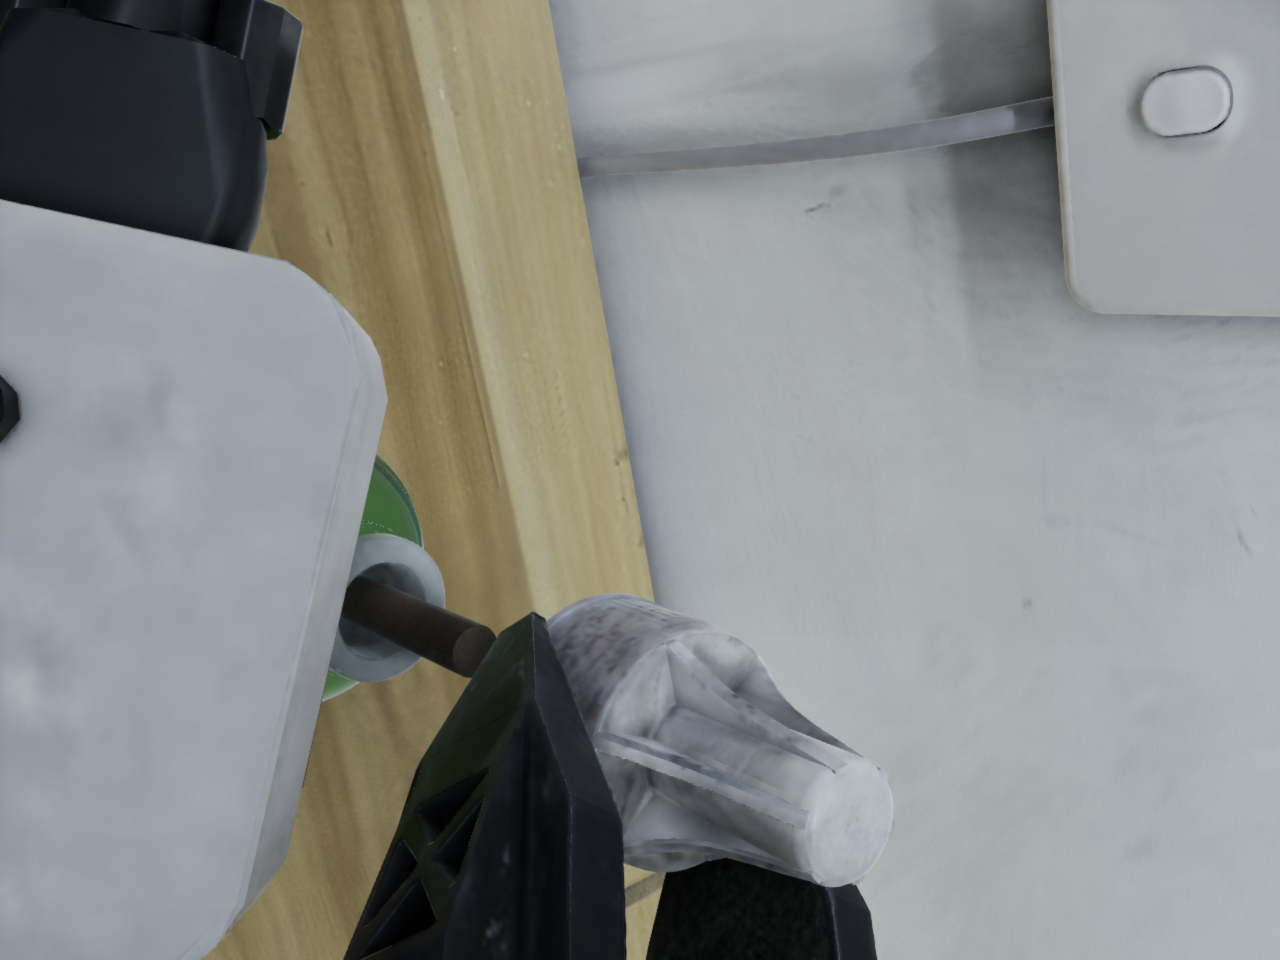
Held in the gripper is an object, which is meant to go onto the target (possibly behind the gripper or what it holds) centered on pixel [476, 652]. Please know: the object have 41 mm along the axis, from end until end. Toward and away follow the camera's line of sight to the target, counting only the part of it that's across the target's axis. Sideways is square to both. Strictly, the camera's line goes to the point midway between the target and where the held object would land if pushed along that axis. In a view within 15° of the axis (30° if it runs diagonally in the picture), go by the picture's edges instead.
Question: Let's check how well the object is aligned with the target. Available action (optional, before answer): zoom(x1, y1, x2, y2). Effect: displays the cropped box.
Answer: zoom(380, 470, 870, 960)
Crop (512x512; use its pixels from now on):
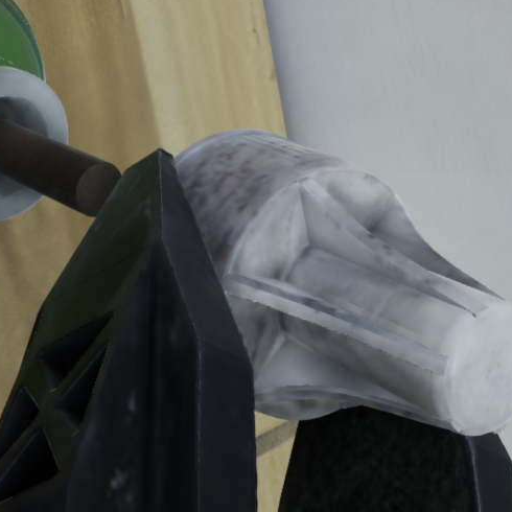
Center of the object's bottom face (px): (231, 251)
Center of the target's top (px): (100, 190)
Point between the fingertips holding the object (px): (238, 223)
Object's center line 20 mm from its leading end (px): (343, 302)
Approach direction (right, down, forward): [-0.67, -0.16, 0.73]
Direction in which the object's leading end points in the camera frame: [-0.58, -0.10, 0.81]
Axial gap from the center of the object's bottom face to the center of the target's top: 20 mm
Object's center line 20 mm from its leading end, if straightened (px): (358, 310)
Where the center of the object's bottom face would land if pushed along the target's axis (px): (125, 202)
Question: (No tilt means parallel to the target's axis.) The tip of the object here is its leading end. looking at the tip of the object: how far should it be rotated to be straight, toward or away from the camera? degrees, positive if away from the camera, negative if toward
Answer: -7.1°
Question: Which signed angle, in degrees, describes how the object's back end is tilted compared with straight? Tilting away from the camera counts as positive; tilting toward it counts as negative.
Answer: -7.1°
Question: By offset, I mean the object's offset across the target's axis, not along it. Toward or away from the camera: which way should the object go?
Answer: Toward the camera
